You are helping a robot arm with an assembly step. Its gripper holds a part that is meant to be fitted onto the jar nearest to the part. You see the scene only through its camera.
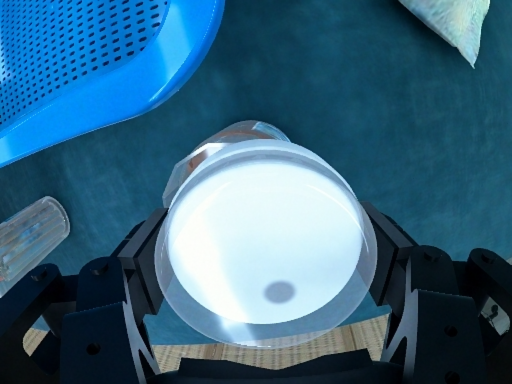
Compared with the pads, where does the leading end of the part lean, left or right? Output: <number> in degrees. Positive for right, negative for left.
-0.1
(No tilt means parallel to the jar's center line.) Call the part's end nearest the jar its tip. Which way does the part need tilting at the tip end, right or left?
Right
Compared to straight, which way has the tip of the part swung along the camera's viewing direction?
Away from the camera
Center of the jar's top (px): (232, 216)
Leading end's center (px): (263, 228)
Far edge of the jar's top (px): (220, 273)
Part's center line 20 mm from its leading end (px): (266, 257)
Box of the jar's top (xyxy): [162, 142, 308, 275]
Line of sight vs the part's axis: 28.1 deg
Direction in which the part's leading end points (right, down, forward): [-0.01, -0.34, 0.94]
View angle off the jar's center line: 28.5 deg
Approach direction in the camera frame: [0.09, -0.36, 0.93]
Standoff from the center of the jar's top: 5.0 mm
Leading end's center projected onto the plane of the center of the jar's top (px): (264, 222)
